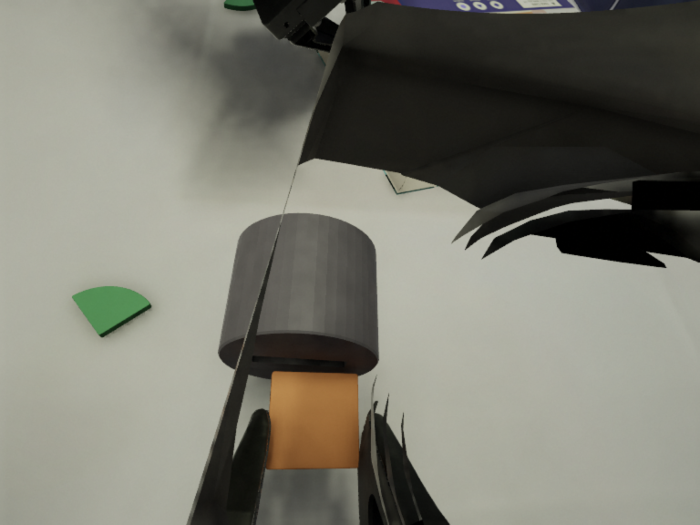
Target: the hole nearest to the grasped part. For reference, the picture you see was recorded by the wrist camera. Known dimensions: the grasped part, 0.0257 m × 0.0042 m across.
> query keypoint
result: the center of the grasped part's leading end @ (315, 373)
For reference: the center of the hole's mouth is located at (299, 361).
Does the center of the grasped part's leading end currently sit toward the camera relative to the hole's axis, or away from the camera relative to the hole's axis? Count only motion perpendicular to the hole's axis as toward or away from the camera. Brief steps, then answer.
Leading end at (315, 373), hole at (299, 361)
Gap along the axis ≈ 1.8 mm
Pushed straight in, it lands at (315, 367)
Its miss has a component of 5.2 px away from the camera
Scale that way ≈ 1.01 px/mm
Offset = 5.2 / 1.01 = 5.1 mm
Final answer: Away

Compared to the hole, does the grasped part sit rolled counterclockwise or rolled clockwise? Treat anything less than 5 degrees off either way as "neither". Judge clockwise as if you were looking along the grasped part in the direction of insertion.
neither

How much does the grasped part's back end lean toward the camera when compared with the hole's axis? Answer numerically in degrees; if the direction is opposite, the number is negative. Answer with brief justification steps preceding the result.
If it were straight, the grasped part would be seen about 74° from end-on
It's seen about 80° from end-on
Its back end leans 80 - 74 = 6° away from the camera, so its leading end points toward the camera
Final answer: -6
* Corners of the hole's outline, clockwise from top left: (251, 355), (347, 361), (344, 367), (252, 361)
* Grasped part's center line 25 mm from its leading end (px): (312, 466)
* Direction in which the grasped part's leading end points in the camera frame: [-0.01, -0.91, 0.42]
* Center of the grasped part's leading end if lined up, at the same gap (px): (299, 367)
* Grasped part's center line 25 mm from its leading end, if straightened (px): (310, 465)
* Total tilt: 6 degrees
